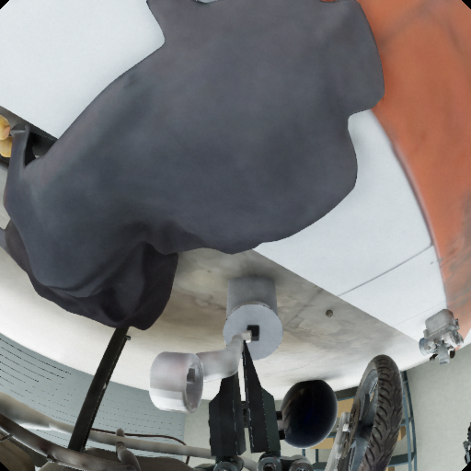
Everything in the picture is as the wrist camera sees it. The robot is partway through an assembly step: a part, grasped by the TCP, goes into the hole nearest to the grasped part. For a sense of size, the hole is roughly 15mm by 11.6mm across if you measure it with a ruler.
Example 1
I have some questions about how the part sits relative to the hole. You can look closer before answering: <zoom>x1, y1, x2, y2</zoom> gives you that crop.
<zoom>200, 300, 300, 400</zoom>
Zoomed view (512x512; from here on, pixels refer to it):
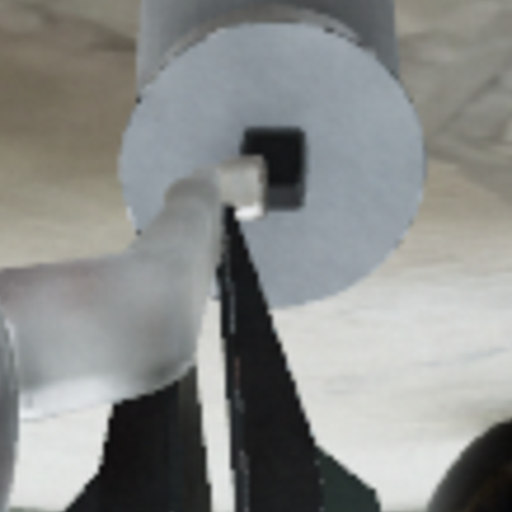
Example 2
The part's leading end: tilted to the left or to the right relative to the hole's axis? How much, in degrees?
0 degrees
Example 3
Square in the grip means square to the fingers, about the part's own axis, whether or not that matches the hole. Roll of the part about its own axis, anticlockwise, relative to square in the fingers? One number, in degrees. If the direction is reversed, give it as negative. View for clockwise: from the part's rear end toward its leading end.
-5
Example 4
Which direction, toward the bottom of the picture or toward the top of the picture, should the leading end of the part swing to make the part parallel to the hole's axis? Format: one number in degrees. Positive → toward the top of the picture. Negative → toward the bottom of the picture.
11
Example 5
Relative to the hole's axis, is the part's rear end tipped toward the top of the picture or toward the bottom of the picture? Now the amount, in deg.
11 degrees up
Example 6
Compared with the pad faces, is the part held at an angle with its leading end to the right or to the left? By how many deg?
3 degrees left
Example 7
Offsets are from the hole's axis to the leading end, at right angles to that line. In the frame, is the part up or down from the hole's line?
It's down from the line in the frame.
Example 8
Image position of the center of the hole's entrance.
(273, 169)
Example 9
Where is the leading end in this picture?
(246, 186)
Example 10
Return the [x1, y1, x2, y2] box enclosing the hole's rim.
[239, 127, 308, 210]
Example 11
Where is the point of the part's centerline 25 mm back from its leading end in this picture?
(245, 195)
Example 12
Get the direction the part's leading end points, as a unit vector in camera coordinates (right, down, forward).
[0.06, 0.38, 0.92]
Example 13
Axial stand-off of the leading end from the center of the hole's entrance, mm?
Hard to tell when looking along the axis: roughly 0 to 16 mm. A look from the side would settle it.
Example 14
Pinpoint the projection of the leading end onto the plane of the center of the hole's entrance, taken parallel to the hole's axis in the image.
(246, 183)
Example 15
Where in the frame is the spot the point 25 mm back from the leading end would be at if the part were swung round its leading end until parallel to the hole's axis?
(246, 226)
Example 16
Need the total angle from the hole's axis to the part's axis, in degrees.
11
